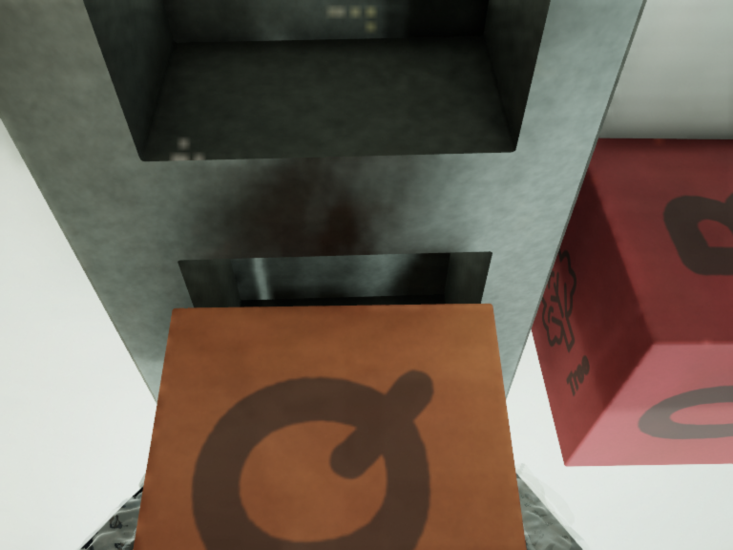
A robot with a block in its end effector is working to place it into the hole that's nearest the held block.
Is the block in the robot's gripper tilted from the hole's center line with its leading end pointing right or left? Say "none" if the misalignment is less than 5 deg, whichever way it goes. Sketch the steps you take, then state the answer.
Leading end at (339, 367)
30 mm back along its center line: (338, 536)
If it were straight, that would be at (341, 531)
The difference has a component of 2.7 px left
At about 6.19 px/mm, that's 2.7 / 6.19 = 0.4 mm
Its rear end leans asin(0.4 / 30) = 1° that way, so its leading end points right
=> none
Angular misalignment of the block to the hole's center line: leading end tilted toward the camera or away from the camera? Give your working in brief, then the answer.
Leading end at (339, 367)
30 mm back along its center line: (338, 536)
If it were straight, that would be at (341, 531)
The difference has a component of 6.8 px away from the camera
At about 1.94 px/mm, that's 6.8 / 1.94 = 3.5 mm
Its rear end leans asin(3.5 / 30) = 7° that way, so its leading end points toward the camera
=> Toward
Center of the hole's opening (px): (340, 340)
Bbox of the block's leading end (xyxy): [171, 299, 492, 415]
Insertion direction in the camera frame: [-0.04, -0.78, 0.63]
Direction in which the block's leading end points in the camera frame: [-0.02, -0.85, 0.53]
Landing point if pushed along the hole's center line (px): (339, 339)
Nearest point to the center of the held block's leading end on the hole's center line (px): (341, 368)
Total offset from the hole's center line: 0.4 mm
